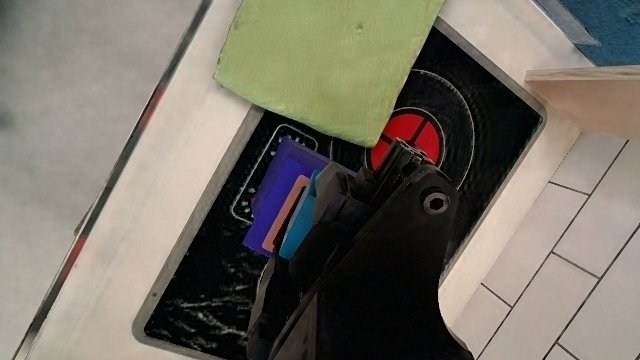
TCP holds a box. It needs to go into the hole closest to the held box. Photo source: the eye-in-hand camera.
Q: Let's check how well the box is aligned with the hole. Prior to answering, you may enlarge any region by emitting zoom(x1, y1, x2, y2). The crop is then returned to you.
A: zoom(240, 60, 480, 300)
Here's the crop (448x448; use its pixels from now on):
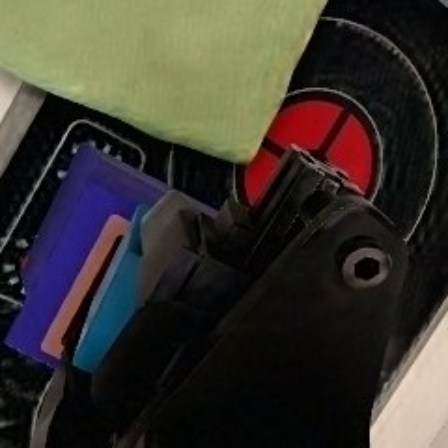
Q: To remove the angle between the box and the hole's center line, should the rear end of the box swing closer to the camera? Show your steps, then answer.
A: If it were straight, the box would be seen about 20° from end-on
It's seen about 26° from end-on
Its rear end leans 26 - 20 = 6° farther from the camera, so its leading end points closer to the camera
Answer: yes
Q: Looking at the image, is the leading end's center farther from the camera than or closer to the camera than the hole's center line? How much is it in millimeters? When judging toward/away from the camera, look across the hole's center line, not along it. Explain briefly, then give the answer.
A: Leading end at (171, 279), hole at (148, 320)
Gap along the axis ≈ 4.9 mm
Pushed straight in, it lands at (171, 272)
Its miss has a component of 49.1 px closer to the camera
Scale that way ≈ 3.72 px/mm
Offset = 49.1 / 3.72 = 13.2 mm
Answer: closer, 13.2 mm
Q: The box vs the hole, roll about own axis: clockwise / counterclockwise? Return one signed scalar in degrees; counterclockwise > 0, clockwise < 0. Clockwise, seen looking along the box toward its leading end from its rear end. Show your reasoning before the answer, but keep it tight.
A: Across its leading end, its midline runs from (114, 254) to (227, 304)
Matched to the hole, that would run from (116, 251) to (226, 307)
So it's rolled about 3° counterclockwise
Answer: 3
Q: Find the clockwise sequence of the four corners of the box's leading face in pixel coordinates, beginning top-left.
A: (140, 200), (256, 253), (200, 352), (90, 304)
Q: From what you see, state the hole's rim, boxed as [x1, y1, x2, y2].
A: [58, 233, 240, 401]
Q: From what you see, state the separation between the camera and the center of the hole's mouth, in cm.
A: 17.2 cm
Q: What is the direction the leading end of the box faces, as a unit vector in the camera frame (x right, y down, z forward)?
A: [0.07, -0.35, 0.93]
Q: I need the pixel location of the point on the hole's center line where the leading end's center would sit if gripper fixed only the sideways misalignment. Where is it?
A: (147, 328)
